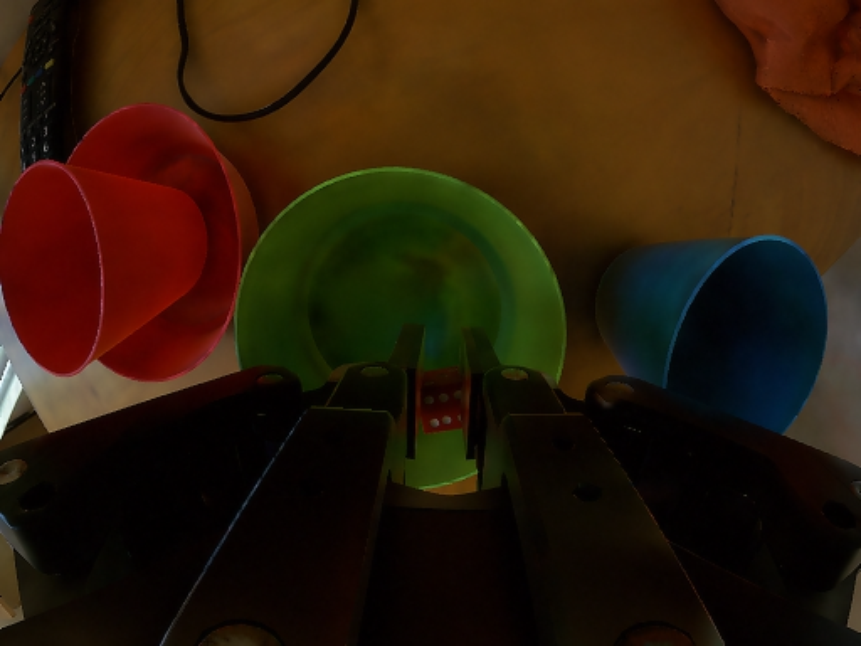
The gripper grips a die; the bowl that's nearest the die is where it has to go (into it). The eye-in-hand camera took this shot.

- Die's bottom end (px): (444, 388)
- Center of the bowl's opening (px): (391, 348)
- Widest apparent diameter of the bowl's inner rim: 328 px
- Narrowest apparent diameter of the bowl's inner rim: 312 px
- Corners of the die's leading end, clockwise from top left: (416, 371), (464, 363), (472, 405), (425, 412)
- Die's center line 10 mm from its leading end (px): (444, 403)
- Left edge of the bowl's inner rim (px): (235, 319)
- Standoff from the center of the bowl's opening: 14.5 mm
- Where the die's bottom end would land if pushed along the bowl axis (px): (444, 371)
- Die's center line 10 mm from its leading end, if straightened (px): (444, 403)
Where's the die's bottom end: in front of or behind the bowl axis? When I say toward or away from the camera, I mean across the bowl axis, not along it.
Behind
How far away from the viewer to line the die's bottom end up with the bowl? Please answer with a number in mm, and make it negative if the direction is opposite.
-4.9
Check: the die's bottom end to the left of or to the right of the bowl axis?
Right
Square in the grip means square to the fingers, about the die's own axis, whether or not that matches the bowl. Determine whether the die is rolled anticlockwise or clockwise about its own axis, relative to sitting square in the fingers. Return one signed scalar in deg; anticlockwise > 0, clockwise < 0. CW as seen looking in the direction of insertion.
13
